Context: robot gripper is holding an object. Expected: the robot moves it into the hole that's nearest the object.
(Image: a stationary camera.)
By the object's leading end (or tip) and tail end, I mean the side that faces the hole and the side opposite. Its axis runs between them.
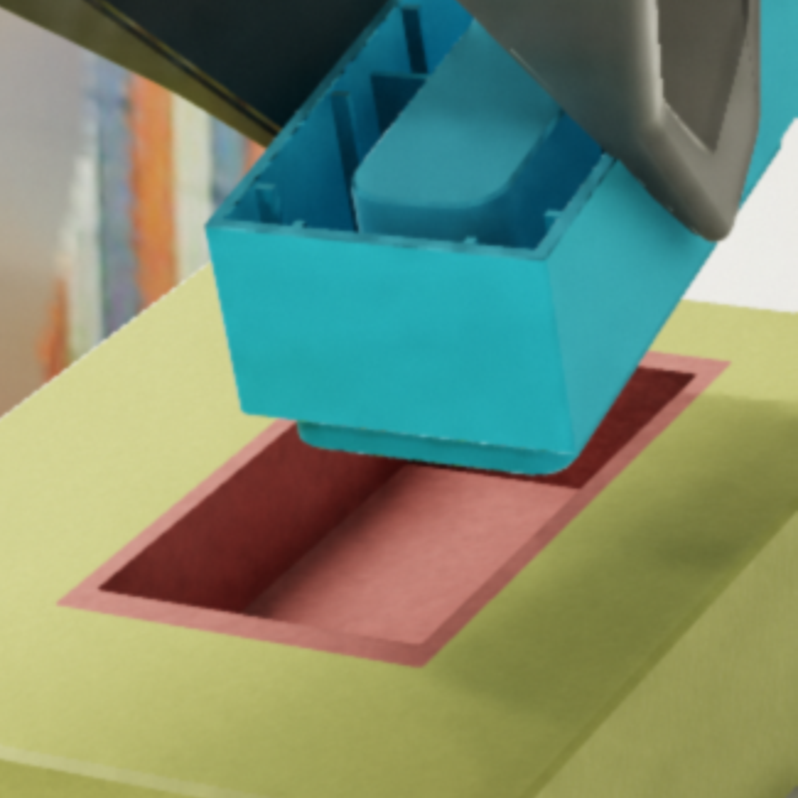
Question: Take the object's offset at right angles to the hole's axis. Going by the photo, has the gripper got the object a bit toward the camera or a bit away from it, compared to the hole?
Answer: A bit toward the camera, 9 mm.
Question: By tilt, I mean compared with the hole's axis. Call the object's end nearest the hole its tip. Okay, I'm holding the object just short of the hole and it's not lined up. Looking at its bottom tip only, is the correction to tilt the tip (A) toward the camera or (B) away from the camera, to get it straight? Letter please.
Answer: A
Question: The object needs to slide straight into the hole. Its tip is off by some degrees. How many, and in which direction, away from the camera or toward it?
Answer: 10 degrees, away from the camera.
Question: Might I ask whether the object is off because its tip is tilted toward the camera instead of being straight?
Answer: No
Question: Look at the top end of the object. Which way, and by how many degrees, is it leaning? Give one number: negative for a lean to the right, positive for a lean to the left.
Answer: +6°
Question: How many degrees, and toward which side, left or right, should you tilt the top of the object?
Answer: 6 degrees, right
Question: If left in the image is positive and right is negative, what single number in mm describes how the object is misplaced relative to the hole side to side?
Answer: -14 mm
